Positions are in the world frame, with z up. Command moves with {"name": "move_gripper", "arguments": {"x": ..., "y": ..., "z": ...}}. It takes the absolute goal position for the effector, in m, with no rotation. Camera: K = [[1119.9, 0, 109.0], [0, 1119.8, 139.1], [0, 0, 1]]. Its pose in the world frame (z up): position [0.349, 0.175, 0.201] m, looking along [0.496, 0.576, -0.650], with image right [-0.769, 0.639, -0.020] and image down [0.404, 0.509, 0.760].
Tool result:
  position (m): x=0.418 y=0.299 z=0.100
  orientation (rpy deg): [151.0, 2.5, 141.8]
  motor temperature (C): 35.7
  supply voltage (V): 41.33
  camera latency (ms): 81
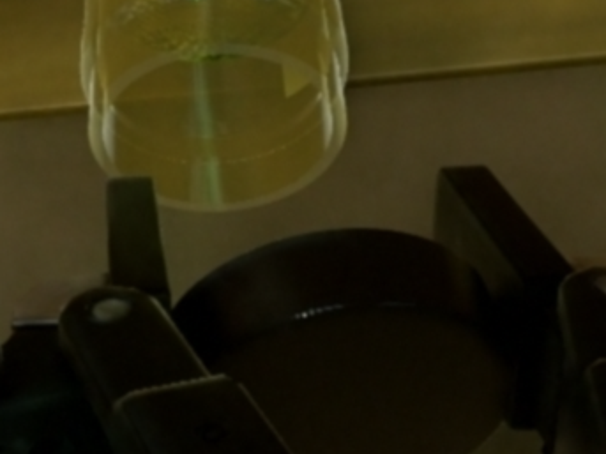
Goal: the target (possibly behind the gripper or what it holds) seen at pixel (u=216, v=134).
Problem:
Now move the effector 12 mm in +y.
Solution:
{"name": "move_gripper", "arguments": {"x": 0.418, "y": 0.311, "z": 0.100}}

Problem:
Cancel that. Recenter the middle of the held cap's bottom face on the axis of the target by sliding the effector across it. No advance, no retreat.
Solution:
{"name": "move_gripper", "arguments": {"x": 0.426, "y": 0.289, "z": 0.100}}
